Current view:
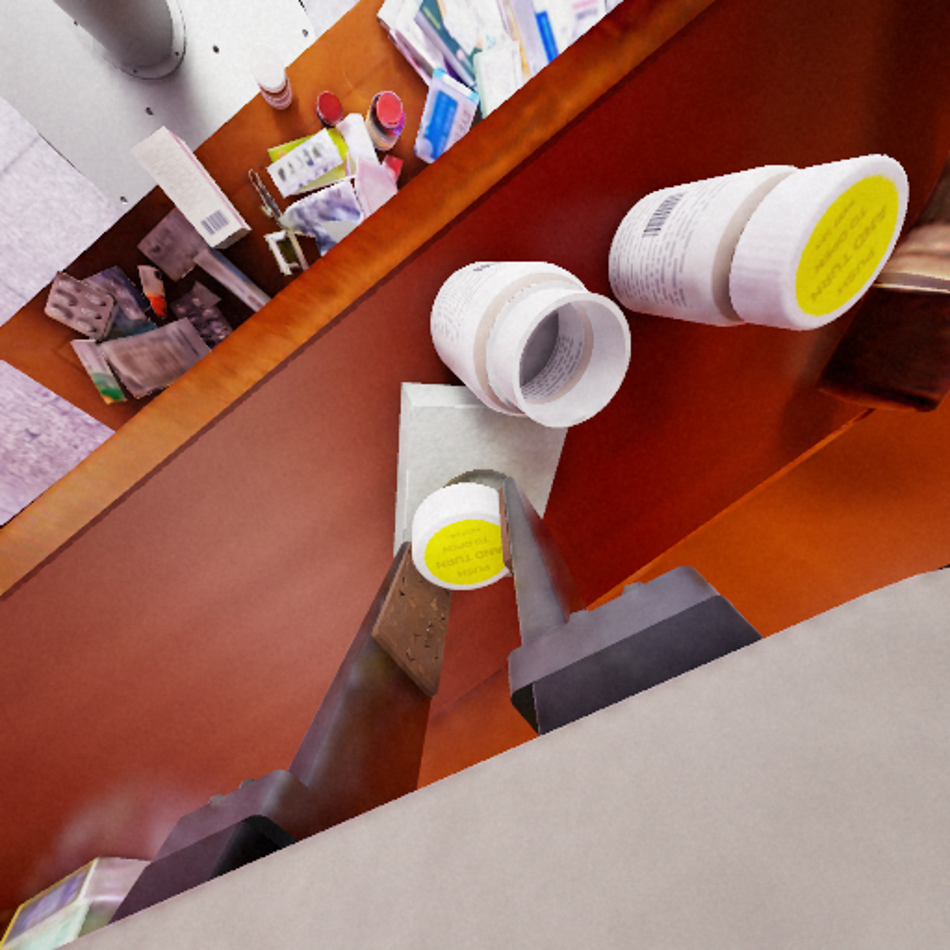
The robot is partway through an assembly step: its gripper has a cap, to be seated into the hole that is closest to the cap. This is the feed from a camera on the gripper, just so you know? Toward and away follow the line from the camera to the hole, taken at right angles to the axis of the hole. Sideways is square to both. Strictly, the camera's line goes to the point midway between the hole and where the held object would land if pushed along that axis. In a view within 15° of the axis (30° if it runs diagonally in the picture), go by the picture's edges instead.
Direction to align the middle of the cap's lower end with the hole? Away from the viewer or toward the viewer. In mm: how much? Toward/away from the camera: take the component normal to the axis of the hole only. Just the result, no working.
11 mm away
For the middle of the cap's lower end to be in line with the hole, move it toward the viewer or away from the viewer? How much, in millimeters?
11 mm away
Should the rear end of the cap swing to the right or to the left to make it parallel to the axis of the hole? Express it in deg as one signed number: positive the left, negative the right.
-10
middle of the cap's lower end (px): (464, 525)
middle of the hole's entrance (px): (476, 510)
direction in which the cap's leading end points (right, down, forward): [-0.13, -0.53, 0.84]
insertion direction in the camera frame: [-0.30, -0.49, 0.82]
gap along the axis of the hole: 17 mm
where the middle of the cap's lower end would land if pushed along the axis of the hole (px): (452, 499)
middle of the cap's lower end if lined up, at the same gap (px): (489, 535)
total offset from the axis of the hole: 13 mm
